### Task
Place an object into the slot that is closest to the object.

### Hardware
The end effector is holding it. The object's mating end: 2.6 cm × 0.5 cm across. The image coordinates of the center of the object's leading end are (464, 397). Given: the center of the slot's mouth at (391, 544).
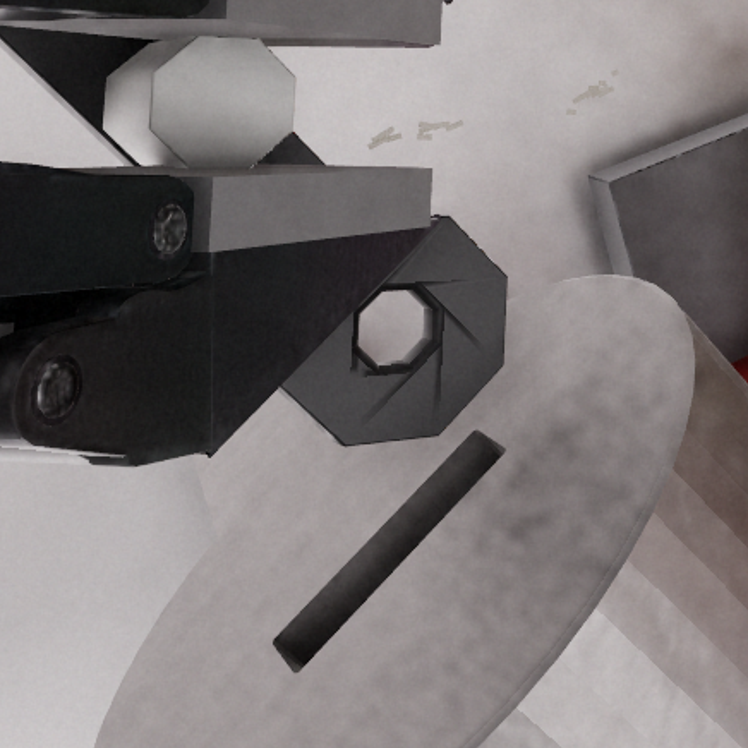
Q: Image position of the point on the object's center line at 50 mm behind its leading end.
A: (160, 98)

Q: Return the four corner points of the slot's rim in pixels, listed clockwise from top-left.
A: (475, 428), (507, 449), (295, 675), (270, 642)

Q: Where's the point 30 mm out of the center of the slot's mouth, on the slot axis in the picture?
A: (208, 380)

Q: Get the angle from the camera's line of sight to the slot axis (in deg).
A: 63°

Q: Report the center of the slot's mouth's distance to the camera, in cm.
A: 20.5 cm

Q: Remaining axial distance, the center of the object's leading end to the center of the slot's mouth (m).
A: 0.0060 m

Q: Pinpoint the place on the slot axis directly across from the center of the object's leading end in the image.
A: (356, 513)

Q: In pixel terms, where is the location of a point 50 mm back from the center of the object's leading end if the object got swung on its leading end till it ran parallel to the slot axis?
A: (164, 100)

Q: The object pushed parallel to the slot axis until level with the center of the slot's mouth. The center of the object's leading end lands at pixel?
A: (496, 429)

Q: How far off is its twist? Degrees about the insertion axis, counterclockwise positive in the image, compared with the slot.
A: +5

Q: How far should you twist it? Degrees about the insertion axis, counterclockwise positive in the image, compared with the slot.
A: -5

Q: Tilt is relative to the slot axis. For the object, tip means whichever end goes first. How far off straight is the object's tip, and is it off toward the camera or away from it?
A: 3°, toward the camera

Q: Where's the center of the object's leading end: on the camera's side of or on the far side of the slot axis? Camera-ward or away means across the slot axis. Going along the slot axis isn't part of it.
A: Far side

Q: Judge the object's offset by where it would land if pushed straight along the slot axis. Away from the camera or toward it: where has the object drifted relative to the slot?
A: Away from it

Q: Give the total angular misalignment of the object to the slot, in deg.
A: 3°
